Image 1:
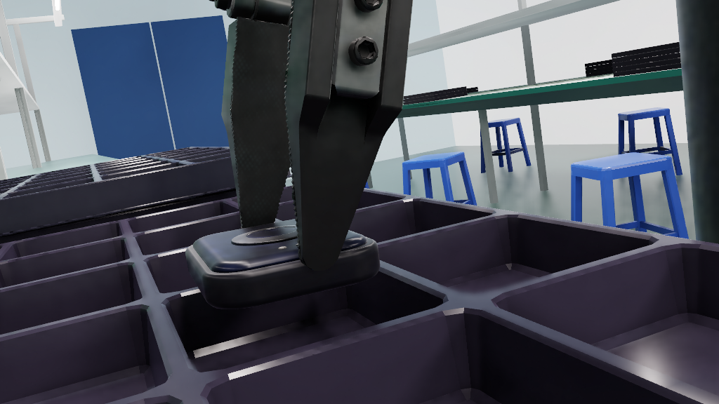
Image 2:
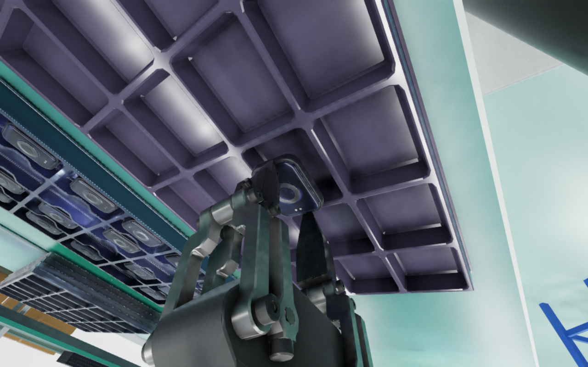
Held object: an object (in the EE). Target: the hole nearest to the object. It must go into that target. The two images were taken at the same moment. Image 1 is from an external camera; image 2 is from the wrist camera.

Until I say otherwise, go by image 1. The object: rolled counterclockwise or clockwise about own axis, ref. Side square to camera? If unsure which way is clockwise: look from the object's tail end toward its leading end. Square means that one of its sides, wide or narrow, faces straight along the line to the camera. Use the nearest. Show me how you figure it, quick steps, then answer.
Across its leading end, its midline runs from (198, 292) to (353, 259)
Square to the camera, that would run from (197, 288) to (357, 262)
So it's rolled about 12° counterclockwise
So: Counterclockwise
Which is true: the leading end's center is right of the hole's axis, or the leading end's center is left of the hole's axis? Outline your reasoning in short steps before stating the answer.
Leading end at (278, 275), hole at (289, 299)
Gap along the axis ≈ 7.1 mm
Pushed straight in, it lands at (283, 302)
Its miss has a component of 6.0 px left
Scale that way ≈ 4.09 px/mm
Offset = 6.0 / 4.09 = 1.5 mm
So: Left
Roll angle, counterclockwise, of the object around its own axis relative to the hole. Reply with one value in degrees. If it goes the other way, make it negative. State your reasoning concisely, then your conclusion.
Across its leading end, its midline runs from (198, 292) to (353, 259)
Matched to the hole, that would run from (198, 292) to (352, 259)
So it's rolled about 1° clockwise
So: -1
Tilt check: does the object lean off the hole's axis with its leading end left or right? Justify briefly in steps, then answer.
Leading end at (278, 275)
10 mm back along its center line: (272, 235)
If it were straight, that would be at (271, 235)
The difference has a component of 1.2 px right
At about 4.19 px/mm, that's 1.2 / 4.19 = 0.3 mm
Its tail end leans asin(0.3 / 10) = 2° that way, so its leading end points left
So: Left
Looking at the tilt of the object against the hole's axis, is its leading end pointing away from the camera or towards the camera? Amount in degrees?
0 degrees
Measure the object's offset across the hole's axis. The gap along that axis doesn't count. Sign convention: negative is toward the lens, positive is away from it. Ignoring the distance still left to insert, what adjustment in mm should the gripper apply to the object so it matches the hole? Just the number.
2.2
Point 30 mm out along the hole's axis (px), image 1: (267, 180)
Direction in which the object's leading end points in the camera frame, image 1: [0.13, 0.98, 0.13]
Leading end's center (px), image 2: (289, 184)
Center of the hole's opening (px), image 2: (292, 175)
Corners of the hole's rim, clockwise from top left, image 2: (238, 153), (302, 124), (345, 198), (285, 212)
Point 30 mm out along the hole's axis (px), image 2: (282, 203)
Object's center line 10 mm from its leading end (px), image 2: (286, 193)
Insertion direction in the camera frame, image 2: [0.23, -0.65, 0.73]
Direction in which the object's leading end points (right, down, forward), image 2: [0.20, -0.64, 0.74]
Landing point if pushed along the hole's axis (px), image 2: (291, 178)
